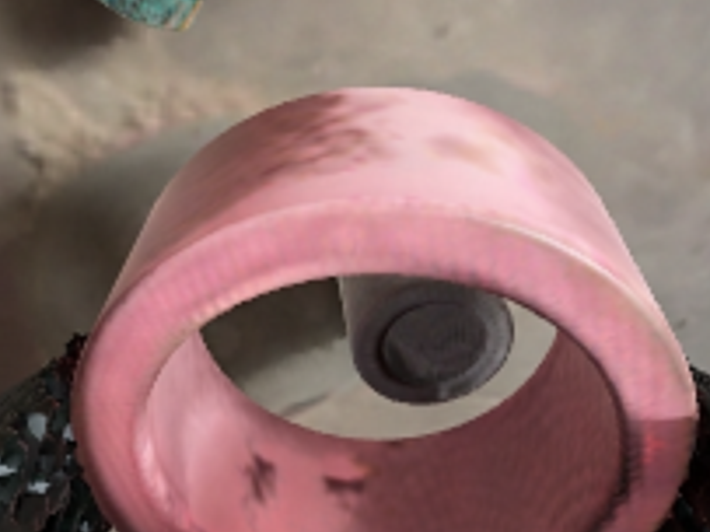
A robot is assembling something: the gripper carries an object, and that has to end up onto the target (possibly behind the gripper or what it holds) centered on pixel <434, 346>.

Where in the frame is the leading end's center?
[375, 308]

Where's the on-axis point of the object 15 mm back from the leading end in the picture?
[375, 381]

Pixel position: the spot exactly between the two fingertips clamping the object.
[375, 379]

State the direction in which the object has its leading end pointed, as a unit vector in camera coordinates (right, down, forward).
[0.04, -0.51, 0.86]

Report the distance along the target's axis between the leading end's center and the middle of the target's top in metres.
0.007 m

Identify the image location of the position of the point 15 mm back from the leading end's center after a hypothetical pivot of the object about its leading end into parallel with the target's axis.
[392, 380]

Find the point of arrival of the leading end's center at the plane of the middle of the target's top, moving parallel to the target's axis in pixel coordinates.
[368, 280]

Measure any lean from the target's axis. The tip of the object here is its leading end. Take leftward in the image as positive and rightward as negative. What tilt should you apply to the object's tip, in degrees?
8°

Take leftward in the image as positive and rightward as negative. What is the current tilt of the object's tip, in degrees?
-8°

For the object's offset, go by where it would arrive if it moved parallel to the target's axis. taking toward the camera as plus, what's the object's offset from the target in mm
+17 mm

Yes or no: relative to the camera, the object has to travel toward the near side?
No

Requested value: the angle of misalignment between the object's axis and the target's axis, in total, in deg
8

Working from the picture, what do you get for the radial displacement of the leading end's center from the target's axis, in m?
0.018
